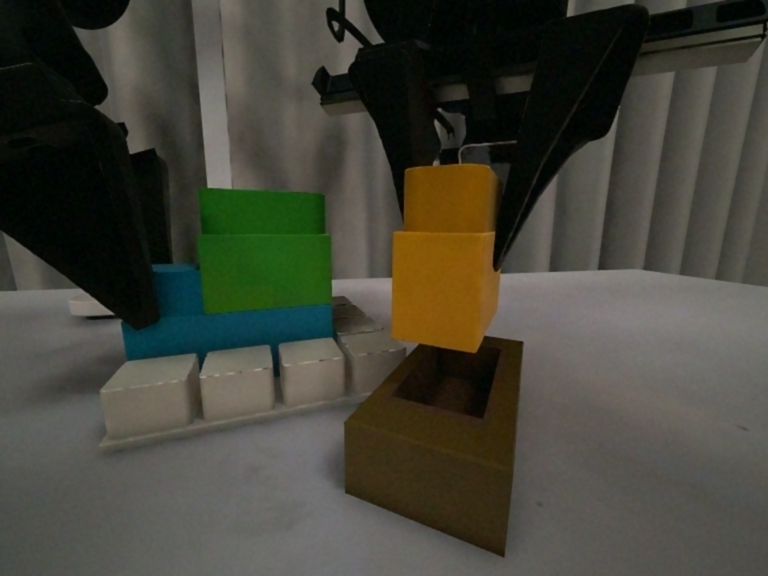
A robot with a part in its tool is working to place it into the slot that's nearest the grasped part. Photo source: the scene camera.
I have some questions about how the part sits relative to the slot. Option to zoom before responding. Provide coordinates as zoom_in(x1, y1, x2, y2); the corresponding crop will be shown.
zoom_in(280, 130, 640, 490)
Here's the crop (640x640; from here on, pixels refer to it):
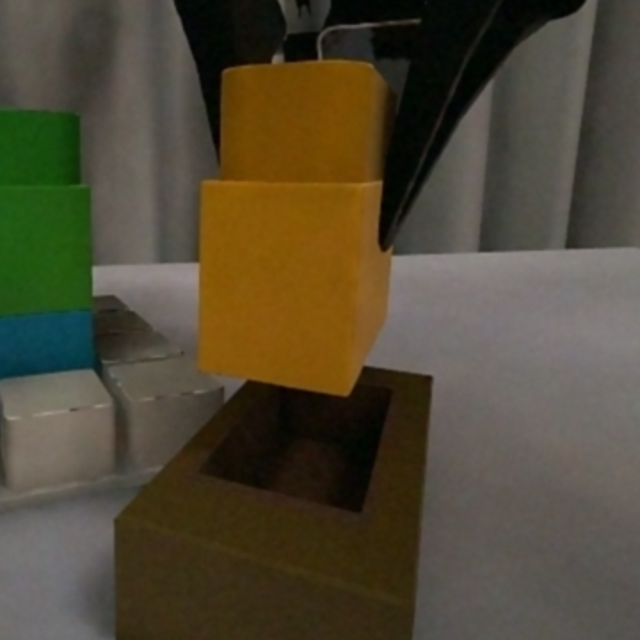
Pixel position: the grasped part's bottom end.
(306, 340)
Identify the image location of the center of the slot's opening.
(310, 424)
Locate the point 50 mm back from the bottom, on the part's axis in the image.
(319, 119)
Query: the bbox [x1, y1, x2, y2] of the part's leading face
[196, 305, 387, 398]
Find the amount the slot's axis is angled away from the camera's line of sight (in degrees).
65°
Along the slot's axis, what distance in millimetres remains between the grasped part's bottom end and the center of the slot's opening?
19.3 mm
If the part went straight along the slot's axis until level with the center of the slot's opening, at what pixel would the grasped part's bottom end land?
(302, 416)
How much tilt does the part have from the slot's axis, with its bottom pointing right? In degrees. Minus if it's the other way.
0
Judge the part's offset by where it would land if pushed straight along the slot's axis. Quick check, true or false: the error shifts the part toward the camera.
False
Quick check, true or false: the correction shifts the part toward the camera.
True
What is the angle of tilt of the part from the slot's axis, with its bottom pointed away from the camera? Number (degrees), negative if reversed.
0
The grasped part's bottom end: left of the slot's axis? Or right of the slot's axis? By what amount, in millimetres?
Left, 2.1 mm
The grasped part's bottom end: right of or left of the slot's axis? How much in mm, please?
Left, 2.1 mm
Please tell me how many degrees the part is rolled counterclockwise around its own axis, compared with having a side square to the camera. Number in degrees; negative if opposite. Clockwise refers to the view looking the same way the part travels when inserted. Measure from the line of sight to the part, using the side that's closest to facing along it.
-12
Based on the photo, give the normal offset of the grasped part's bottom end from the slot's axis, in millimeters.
4.2 mm
